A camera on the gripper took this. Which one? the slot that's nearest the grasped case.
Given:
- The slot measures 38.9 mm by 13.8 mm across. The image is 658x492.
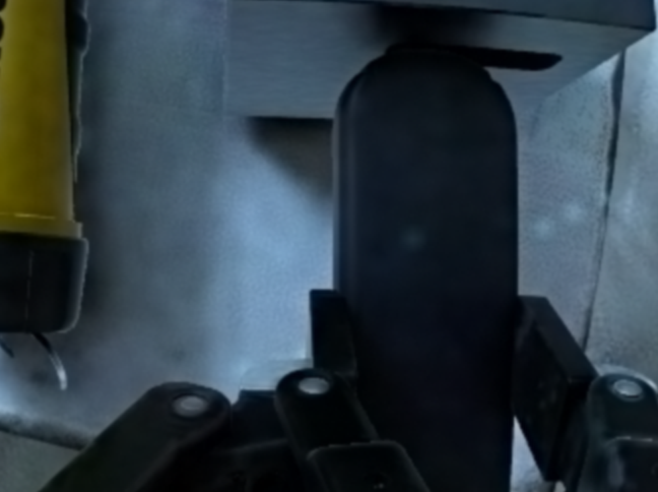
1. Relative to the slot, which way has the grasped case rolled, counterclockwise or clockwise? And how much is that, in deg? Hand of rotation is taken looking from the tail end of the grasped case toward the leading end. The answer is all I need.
3 degrees clockwise
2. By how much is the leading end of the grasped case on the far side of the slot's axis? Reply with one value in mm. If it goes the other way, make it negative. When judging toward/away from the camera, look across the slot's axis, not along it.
-5.6
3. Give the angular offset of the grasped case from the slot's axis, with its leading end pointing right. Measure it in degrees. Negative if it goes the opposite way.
0
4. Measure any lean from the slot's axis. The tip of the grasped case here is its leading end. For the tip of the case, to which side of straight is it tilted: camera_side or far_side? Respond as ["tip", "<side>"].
["tip", "camera_side"]
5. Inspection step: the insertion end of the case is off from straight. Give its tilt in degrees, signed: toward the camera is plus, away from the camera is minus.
3°
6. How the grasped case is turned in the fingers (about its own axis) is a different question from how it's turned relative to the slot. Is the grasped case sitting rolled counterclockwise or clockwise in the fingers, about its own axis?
clockwise
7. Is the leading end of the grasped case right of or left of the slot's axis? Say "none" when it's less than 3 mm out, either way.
left
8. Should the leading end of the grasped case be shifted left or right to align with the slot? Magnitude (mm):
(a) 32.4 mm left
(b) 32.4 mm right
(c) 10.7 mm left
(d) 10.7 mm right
d
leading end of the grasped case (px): (423, 53)
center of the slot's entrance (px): (473, 56)
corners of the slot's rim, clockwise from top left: (391, 41), (568, 55), (544, 71), (379, 60)
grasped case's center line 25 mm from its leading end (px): (425, 171)
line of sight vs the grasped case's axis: 76 degrees
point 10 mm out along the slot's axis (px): (475, 101)
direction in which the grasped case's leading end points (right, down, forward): [0.00, -1.00, -0.02]
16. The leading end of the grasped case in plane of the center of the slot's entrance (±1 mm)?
yes
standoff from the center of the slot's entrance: 0.7 mm
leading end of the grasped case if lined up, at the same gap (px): (473, 59)
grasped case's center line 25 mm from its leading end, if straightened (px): (425, 170)
